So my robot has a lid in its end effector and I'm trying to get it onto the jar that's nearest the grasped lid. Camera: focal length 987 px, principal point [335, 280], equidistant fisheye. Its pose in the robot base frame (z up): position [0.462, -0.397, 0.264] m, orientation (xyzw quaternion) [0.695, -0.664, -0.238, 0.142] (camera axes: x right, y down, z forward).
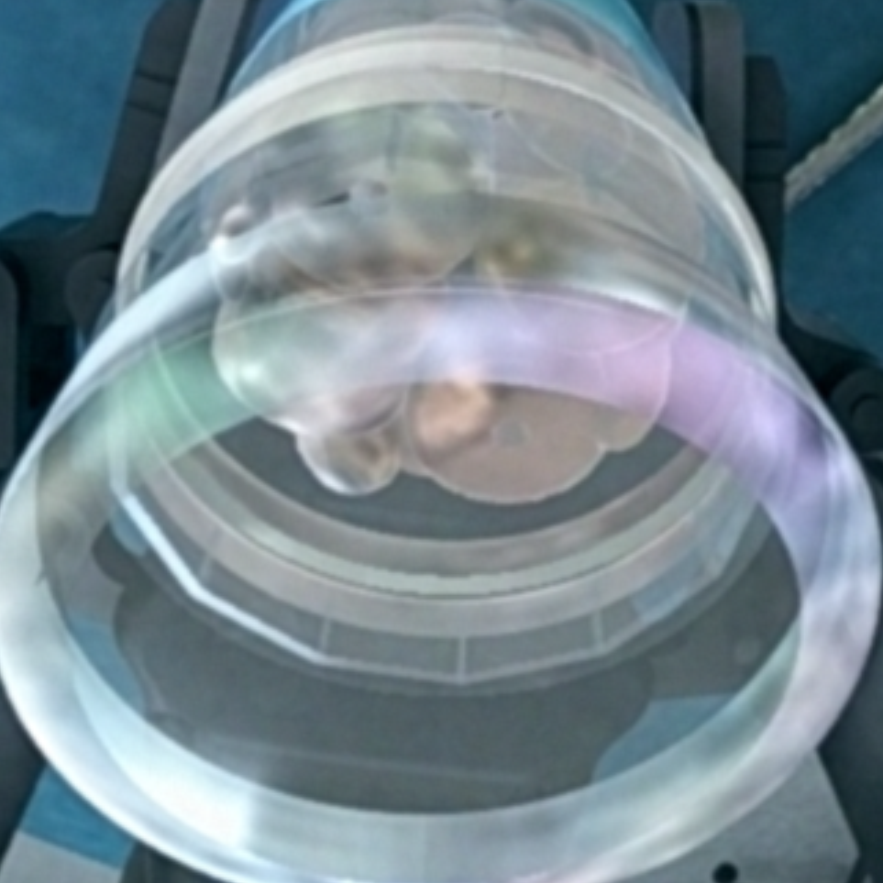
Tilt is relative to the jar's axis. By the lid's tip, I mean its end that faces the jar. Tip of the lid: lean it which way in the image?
Right

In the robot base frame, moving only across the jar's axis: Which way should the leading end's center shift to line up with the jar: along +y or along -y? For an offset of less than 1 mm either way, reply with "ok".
ok

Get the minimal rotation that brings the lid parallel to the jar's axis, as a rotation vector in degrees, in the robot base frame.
[-4, -7, 0]

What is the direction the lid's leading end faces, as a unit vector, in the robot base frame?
[-0.12, 0.08, -0.99]

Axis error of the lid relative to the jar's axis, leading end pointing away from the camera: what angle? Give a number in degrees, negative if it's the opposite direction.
7

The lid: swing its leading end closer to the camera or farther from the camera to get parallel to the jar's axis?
Closer

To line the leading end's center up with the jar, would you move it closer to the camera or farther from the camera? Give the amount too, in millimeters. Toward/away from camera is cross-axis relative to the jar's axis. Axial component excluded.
3.4 mm closer

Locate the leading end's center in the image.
[434, 582]

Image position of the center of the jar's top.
[443, 481]

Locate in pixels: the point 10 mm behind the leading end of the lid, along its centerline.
[437, 691]

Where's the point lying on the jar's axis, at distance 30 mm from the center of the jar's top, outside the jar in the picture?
[402, 874]

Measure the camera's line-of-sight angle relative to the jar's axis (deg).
43

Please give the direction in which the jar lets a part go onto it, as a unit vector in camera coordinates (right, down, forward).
[0.14, -0.51, 0.85]

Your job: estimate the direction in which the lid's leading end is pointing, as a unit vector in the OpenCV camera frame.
[0.06, -0.41, 0.91]

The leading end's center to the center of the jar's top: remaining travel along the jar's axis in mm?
6.6 mm

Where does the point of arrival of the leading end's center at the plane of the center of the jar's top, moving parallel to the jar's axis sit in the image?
[440, 515]

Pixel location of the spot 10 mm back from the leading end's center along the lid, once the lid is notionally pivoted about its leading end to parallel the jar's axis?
[423, 702]

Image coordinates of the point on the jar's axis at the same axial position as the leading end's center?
[437, 548]
